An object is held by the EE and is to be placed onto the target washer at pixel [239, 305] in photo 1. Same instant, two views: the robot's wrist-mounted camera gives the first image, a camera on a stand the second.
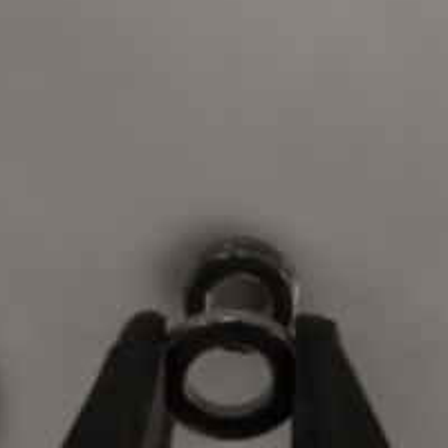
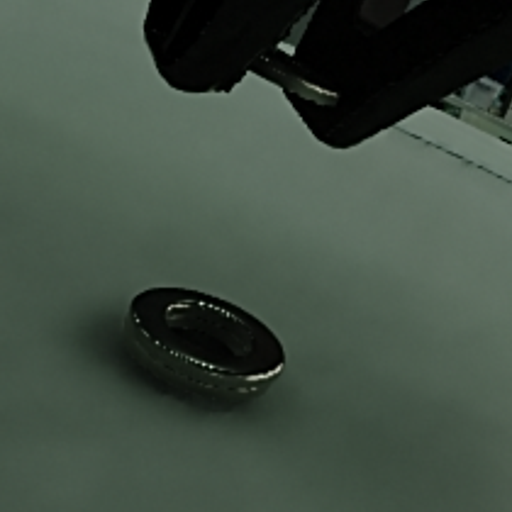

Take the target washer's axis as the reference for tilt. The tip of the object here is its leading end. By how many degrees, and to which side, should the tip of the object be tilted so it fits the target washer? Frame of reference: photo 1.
5° to the right
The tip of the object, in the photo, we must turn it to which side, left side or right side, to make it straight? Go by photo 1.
right
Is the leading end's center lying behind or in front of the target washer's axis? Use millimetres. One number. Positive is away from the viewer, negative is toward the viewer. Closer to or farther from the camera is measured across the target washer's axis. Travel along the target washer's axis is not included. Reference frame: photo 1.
-11.0
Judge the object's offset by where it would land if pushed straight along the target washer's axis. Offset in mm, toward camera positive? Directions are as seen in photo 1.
11.0 mm
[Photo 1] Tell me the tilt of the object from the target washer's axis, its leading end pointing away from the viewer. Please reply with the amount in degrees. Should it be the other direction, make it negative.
-5
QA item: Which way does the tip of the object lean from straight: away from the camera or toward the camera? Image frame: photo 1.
The tip leans 5° toward the camera.
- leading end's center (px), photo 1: [229, 371]
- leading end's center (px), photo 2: [262, 65]
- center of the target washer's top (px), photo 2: [210, 327]
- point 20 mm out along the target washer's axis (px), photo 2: [273, 172]
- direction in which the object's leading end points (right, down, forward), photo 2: [-0.48, 0.78, 0.41]
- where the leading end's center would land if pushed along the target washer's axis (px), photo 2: [177, 281]
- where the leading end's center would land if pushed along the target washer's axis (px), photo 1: [243, 247]
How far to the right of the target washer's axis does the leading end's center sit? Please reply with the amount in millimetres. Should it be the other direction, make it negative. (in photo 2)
-5.8
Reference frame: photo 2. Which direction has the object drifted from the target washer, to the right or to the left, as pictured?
It has drifted to the left.
